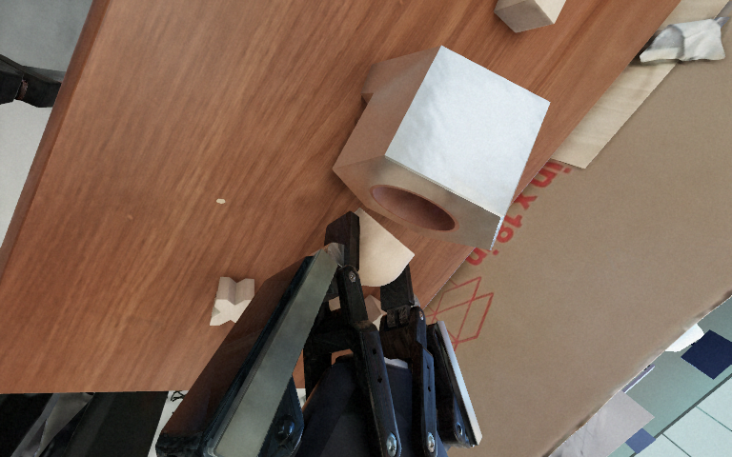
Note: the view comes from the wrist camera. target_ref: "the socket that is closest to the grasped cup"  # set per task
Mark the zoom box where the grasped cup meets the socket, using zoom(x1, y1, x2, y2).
zoom(330, 130, 520, 320)
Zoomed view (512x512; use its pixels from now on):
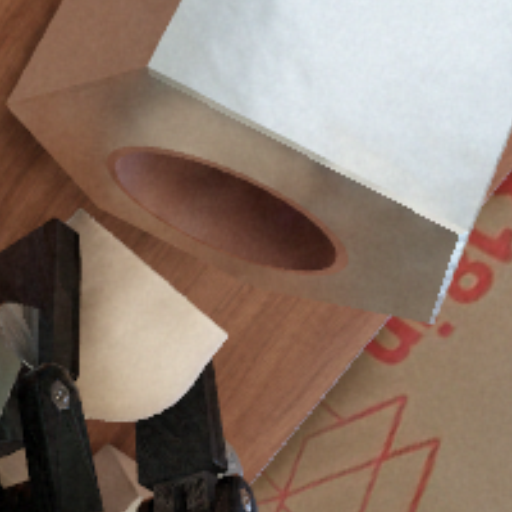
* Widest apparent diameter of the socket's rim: 240 px
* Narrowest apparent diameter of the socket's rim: 73 px
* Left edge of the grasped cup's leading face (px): (81, 208)
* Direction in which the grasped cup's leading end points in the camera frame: [0.65, -0.76, -0.05]
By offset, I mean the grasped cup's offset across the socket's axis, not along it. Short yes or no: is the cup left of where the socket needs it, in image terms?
Yes
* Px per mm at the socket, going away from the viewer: 1.4
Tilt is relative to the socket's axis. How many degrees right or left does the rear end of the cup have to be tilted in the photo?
15° right.
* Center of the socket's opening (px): (220, 216)
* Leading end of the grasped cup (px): (153, 270)
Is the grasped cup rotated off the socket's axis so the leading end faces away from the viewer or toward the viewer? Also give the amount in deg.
10 deg toward
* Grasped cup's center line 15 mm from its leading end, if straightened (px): (126, 327)
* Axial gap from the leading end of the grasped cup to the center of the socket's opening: 13.1 mm
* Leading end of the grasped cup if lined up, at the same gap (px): (193, 271)
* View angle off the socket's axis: 73 deg
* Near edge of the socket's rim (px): (242, 179)
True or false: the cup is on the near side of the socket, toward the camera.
False
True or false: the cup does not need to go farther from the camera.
True
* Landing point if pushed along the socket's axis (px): (177, 222)
